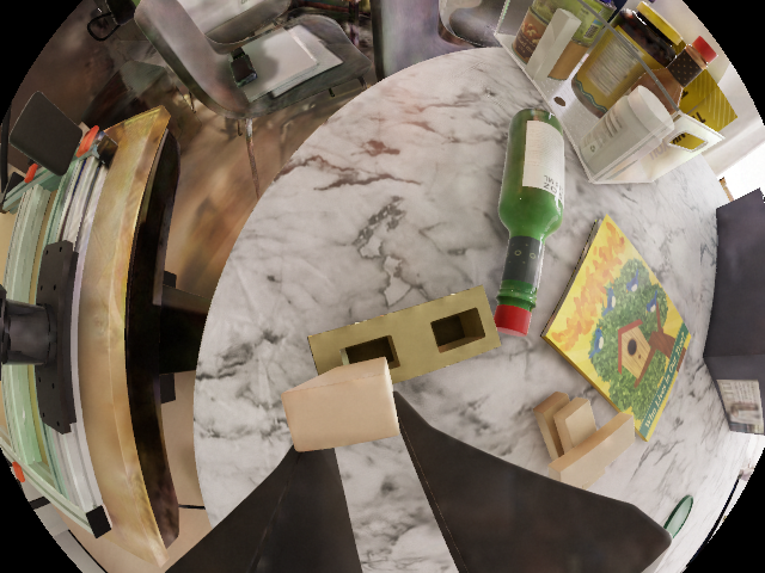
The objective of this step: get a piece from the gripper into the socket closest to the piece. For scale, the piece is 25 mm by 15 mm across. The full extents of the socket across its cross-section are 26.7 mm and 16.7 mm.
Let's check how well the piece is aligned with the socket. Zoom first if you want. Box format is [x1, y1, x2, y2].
[300, 270, 450, 420]
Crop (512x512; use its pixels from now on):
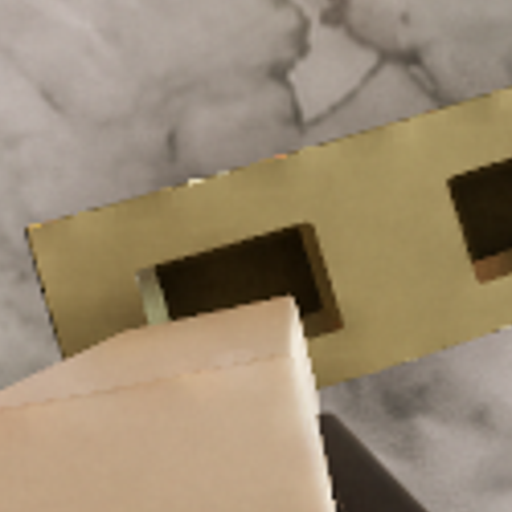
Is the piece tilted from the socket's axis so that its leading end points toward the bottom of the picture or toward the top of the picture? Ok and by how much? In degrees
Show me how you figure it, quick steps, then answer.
Leading end at [218, 364]
50 mm back along its center line: [175, 430]
If it were straight, that would be at [209, 441]
The difference has a component of 9.9 px toward the top of the picture
At about 10.58 px/mm, that's 9.9 / 10.58 = 0.9 mm
Its rear end leans asin(0.9 / 50) = 1° that way, so its leading end points toward the bottom of the picture
Answer: 1° down
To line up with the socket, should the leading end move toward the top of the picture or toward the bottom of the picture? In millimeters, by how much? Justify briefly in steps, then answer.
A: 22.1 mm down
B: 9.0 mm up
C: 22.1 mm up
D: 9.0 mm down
Leading end at [218, 364], socket at [239, 301]
Gap along the axis ≈ 2.8 mm
Pushed straight in, it lands at [218, 362]
Its miss has a component of 61.3 px toward the bottom of the picture
Scale that way ≈ 6.84 px/mm
Offset = 61.3 / 6.84 = 9.0 mm
Answer: B
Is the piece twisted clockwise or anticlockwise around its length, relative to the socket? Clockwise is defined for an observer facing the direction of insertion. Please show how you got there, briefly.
Across its leading end, its midline runs from [132, 382] to [305, 345]
Matched to the socket, that would run from [133, 387] to [304, 340]
So it's rolled about 3° clockwise
Answer: clockwise
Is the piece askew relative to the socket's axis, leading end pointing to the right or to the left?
right
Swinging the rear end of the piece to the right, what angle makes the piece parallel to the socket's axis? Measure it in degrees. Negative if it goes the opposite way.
3
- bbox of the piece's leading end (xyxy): [120, 294, 317, 432]
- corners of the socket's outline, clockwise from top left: [133, 271], [312, 219], [345, 328], [166, 380]
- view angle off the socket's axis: 4°
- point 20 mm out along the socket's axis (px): [240, 313]
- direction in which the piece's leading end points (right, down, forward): [0.01, 0.19, 0.98]
